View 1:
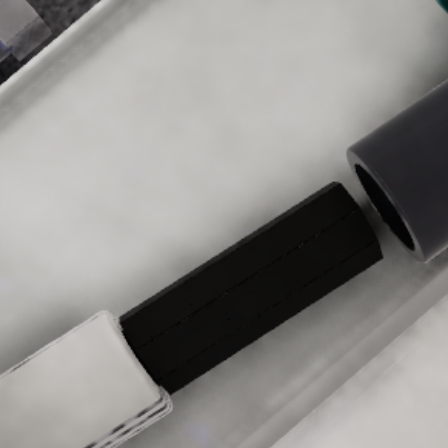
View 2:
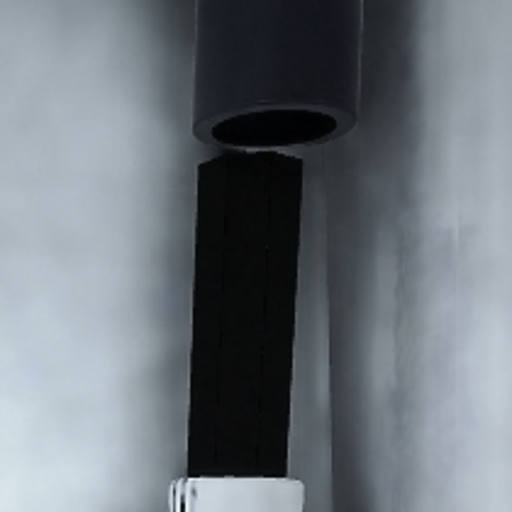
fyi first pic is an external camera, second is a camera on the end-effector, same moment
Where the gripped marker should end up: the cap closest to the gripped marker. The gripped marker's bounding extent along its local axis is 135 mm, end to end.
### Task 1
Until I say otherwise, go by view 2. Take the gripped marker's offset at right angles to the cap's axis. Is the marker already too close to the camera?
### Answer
No
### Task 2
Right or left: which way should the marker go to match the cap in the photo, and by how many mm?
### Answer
Right, 2.6 mm
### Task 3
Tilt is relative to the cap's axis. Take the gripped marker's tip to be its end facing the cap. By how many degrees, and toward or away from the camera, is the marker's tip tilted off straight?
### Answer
4 degrees, away from the camera.
